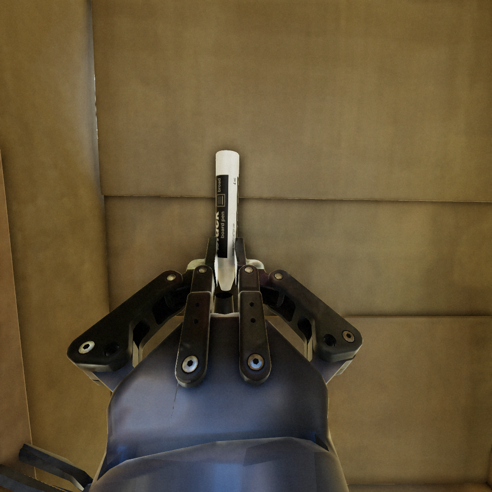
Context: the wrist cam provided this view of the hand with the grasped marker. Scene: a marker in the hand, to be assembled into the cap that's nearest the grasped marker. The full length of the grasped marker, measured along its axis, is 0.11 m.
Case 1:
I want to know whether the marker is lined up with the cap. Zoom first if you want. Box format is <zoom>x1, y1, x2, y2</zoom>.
<zoom>160, 230, 260, 330</zoom>
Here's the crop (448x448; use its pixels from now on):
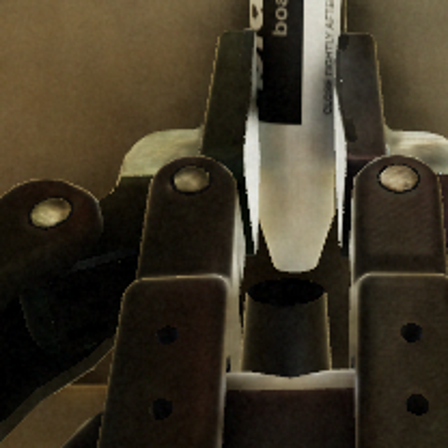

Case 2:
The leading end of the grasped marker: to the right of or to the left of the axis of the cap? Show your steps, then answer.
Leading end at (295, 264), cap at (286, 293)
Gap along the axis ≈ 4.7 mm
Pushed straight in, it lands at (295, 288)
Its miss has a component of 9.0 px to the right
Scale that way ≈ 5.31 px/mm
Offset = 9.0 / 5.31 = 1.7 mm
=> right

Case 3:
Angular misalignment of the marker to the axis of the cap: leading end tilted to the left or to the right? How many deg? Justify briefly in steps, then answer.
Leading end at (295, 264)
30 mm back along its center line: (297, 109)
If it were straight, that would be at (296, 108)
The difference has a component of 0.8 px to the right
At about 5.39 px/mm, that's 0.8 / 5.39 = 0.1 mm
Its rear end leans asin(0.1 / 30) = 0° that way
=> 0 degrees

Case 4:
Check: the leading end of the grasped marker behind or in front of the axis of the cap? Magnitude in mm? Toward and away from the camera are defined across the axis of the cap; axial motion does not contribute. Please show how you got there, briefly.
Leading end at (295, 264), cap at (286, 293)
Gap along the axis ≈ 4.7 mm
Pushed straight in, it lands at (295, 288)
Its miss has a component of 4.3 px away from the viewer
Scale that way ≈ 1.84 px/mm
Offset = 4.3 / 1.84 = 2.3 mm
=> 2.3 mm behind

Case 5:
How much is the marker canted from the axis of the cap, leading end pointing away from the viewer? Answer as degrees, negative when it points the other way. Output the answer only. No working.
+1
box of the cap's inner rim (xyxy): [247, 280, 323, 306]
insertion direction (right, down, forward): [-0.02, 0.99, 0.10]
